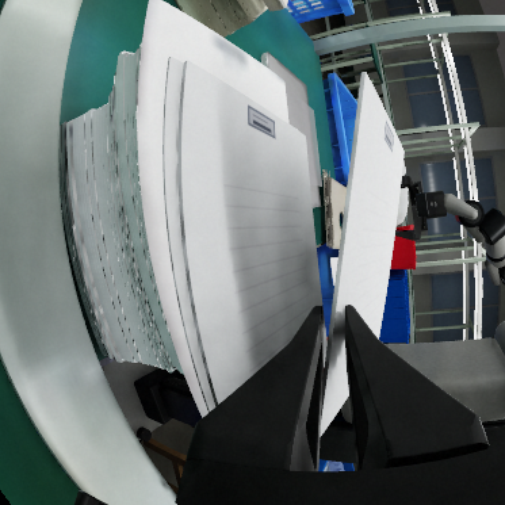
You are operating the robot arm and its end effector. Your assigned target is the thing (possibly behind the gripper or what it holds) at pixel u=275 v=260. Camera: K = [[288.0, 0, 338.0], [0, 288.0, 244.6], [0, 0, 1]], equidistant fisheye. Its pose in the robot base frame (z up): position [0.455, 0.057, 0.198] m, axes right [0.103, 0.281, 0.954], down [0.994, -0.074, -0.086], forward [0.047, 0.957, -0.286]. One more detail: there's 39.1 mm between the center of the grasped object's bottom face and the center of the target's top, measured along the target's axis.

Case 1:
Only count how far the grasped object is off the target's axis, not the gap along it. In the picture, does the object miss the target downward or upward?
It misses downward in the picture.
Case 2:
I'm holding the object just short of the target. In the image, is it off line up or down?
down
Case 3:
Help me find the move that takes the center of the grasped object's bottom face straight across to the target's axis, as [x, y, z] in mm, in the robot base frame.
[-6.5, -33.7, 0.0]
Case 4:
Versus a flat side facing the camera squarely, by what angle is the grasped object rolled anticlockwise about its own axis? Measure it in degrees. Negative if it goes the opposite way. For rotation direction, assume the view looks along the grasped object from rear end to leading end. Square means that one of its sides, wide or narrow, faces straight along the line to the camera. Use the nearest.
6
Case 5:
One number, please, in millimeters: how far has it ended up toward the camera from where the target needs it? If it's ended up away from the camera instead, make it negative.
-34.2 mm
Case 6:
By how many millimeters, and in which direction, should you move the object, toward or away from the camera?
34.2 mm toward the camera
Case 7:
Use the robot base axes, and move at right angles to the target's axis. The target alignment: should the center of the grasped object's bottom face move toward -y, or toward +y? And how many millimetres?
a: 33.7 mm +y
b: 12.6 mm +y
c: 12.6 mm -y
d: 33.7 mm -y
d
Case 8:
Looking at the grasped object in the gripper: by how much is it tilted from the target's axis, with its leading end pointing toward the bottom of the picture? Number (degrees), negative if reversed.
-13
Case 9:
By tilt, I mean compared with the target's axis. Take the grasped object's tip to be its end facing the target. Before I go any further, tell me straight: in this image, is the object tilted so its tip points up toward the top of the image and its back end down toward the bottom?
Yes
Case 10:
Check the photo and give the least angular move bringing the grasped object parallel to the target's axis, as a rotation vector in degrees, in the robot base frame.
[-4, -13, 0]
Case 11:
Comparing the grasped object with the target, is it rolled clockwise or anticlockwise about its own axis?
Clockwise
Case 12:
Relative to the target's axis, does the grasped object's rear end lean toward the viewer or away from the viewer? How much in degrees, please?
Toward, 3°
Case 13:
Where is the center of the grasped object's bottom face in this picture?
[372, 259]
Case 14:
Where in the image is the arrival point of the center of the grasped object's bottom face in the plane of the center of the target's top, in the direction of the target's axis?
[304, 264]
